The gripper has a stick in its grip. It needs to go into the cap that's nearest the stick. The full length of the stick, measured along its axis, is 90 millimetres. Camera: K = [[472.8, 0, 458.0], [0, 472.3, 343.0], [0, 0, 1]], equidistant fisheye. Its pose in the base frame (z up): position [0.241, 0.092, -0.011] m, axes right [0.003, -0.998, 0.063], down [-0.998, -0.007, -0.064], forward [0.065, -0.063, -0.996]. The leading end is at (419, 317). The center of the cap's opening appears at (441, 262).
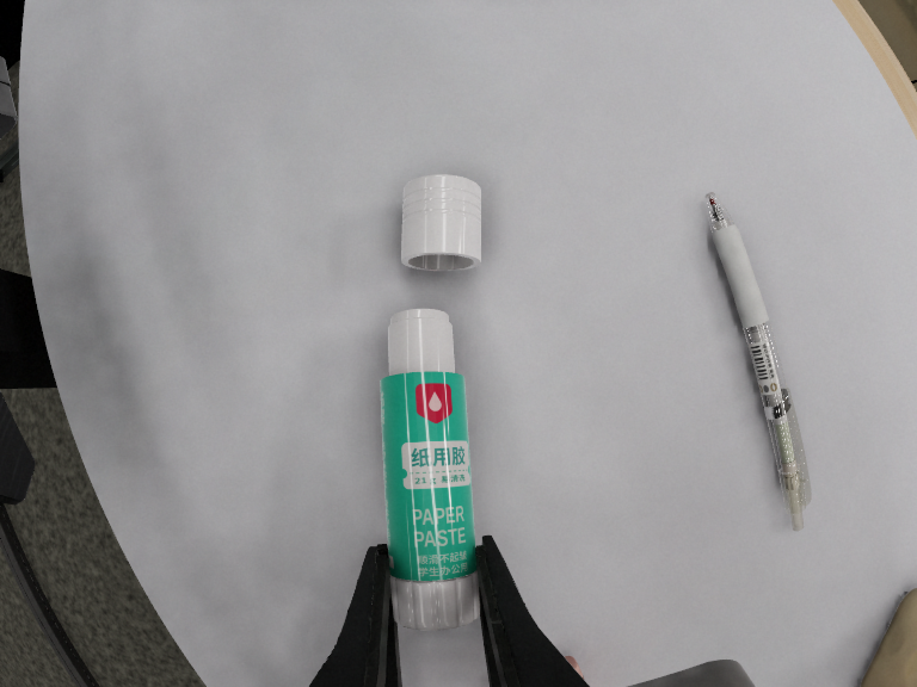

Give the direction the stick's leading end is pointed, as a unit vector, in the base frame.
[0.98, 0.05, -0.20]
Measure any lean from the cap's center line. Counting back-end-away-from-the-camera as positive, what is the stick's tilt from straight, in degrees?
-11 degrees
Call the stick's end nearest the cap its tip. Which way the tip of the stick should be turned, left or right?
It should be turned to the right.
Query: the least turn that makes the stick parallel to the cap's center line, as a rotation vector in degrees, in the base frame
[0, -11, -3]
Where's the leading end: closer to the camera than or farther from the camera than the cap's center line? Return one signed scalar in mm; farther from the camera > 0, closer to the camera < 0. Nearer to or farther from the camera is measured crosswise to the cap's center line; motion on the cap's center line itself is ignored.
-3.1
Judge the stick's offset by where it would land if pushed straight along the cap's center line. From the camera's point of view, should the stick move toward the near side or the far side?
Toward the far side.
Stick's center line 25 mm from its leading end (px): (423, 399)
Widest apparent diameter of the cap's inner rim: 66 px
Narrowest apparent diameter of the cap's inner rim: 15 px
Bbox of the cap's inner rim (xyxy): [407, 254, 474, 269]
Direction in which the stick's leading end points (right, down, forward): [-0.06, -0.96, 0.26]
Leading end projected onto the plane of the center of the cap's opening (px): (420, 260)
